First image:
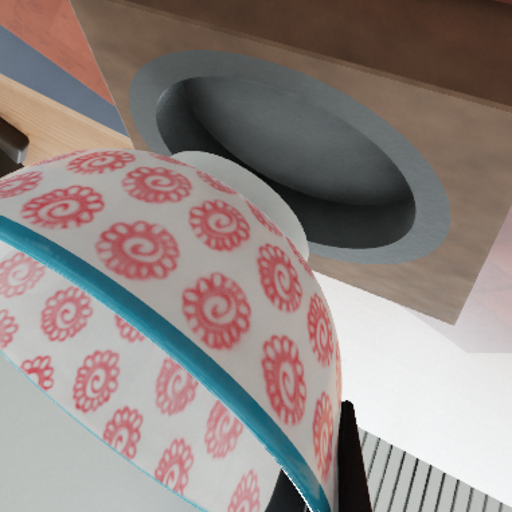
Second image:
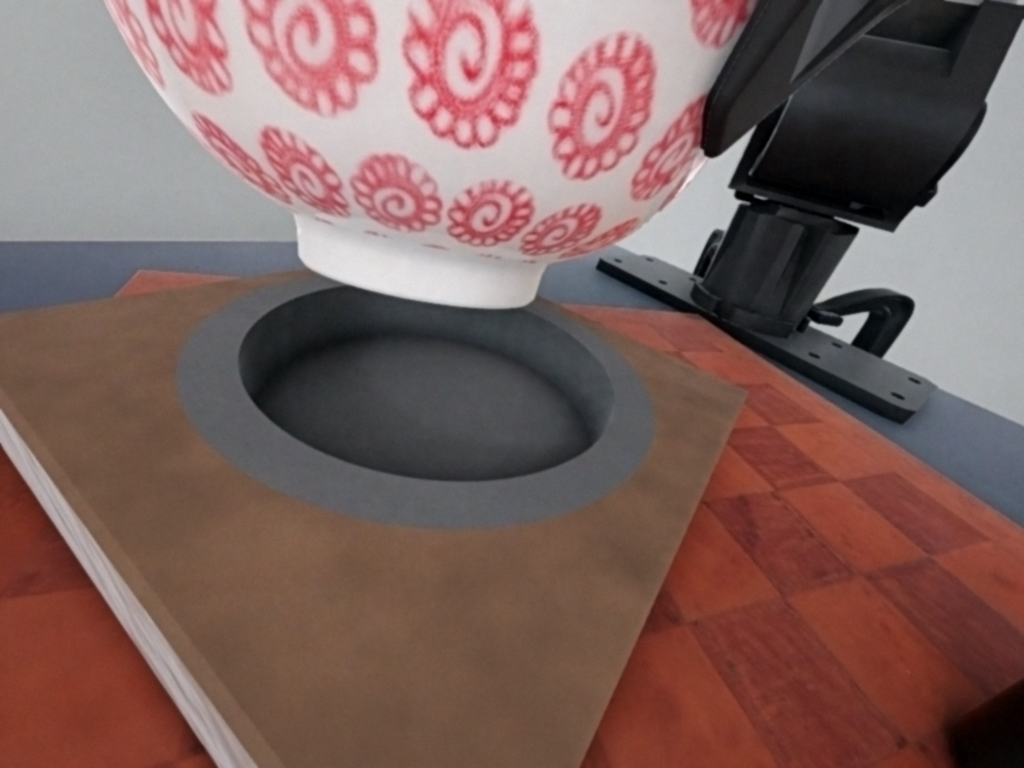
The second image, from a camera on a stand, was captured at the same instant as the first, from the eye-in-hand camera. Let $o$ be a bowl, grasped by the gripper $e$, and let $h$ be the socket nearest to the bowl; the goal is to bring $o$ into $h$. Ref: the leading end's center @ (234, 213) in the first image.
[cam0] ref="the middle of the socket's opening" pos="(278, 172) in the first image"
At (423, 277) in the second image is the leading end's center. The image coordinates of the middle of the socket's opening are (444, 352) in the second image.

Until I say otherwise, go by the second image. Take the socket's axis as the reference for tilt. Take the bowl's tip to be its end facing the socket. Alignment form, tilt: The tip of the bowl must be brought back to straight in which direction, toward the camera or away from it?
The tip must be brought back 10.7° away from the camera.

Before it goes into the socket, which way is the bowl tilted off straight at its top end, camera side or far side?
Far side

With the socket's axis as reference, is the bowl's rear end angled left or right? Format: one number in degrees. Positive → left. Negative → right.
-1.1

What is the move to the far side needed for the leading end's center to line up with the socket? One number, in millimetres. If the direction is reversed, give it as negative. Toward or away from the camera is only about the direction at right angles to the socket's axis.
-3.0

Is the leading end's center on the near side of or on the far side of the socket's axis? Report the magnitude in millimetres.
3.0 mm to the far side
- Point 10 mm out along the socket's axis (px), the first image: (265, 199)
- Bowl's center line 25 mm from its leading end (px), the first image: (184, 280)
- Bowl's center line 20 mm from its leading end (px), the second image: (436, 181)
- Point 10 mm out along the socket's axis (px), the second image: (449, 314)
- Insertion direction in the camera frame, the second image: [-0.21, 0.83, 0.52]
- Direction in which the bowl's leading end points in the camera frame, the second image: [-0.21, 0.91, 0.35]
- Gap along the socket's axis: 16.4 mm
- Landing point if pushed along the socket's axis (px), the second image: (416, 342)
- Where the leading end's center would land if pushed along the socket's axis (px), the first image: (257, 168)

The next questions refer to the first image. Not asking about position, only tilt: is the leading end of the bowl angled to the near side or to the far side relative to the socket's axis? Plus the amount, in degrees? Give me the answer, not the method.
6.7° to the far side

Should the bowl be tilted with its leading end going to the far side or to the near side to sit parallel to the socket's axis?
Near side

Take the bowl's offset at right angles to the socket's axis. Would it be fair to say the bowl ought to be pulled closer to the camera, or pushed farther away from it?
pulled
